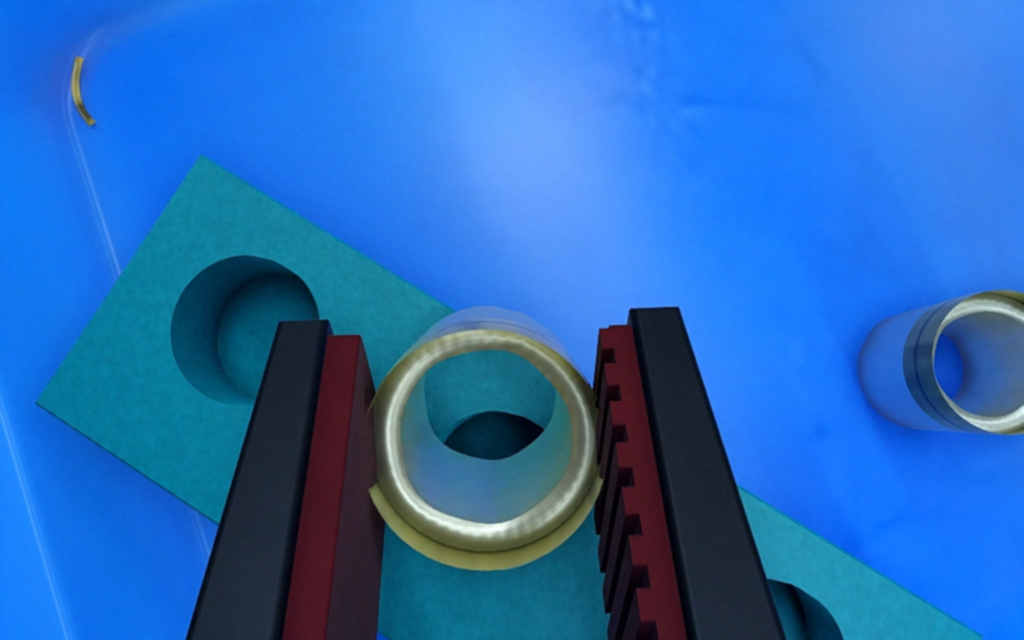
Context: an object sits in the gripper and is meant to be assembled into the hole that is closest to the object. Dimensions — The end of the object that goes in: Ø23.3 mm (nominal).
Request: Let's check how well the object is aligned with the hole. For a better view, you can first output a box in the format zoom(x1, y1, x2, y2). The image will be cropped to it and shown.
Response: zoom(250, 20, 870, 640)
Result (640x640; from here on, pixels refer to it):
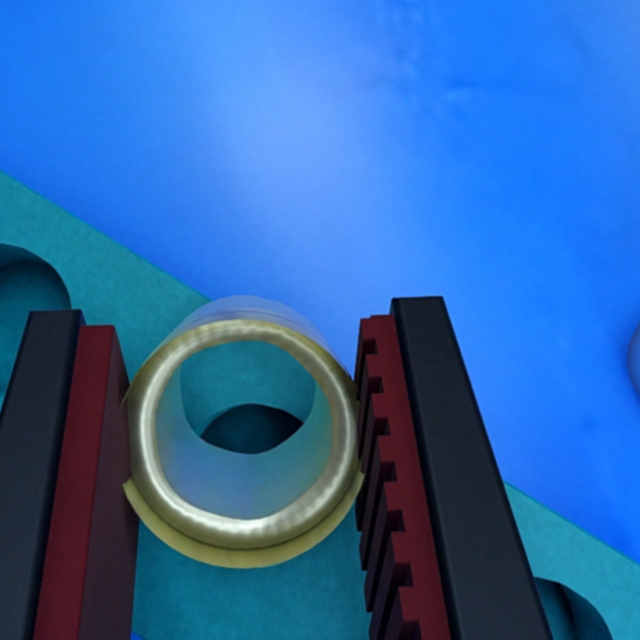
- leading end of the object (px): [247, 385]
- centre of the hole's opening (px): [253, 484]
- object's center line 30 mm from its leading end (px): [242, 445]
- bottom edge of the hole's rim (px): [253, 568]
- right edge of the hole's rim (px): [335, 485]
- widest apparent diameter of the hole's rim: 165 px
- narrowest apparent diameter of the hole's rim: 161 px
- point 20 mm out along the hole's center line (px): [244, 502]
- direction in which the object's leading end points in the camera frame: [-0.01, -0.09, 1.00]
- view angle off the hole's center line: 7°
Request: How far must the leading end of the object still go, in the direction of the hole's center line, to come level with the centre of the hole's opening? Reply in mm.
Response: Unclear from nearly end-on: about 11 to 24 mm. A side view would settle it.
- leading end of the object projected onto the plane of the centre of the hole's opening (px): [255, 386]
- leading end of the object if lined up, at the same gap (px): [245, 500]
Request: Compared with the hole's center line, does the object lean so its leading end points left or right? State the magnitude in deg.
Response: left, 3°
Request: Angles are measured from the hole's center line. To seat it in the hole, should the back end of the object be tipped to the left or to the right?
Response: left
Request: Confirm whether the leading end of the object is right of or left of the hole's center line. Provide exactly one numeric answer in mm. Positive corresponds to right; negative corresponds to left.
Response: 0
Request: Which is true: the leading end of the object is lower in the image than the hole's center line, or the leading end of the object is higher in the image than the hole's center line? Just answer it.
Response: higher
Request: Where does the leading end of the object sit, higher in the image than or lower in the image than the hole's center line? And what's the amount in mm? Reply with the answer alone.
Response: higher, 14 mm
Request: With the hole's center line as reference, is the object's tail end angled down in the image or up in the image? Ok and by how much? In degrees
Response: down, 11°
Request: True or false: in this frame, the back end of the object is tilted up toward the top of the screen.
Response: False
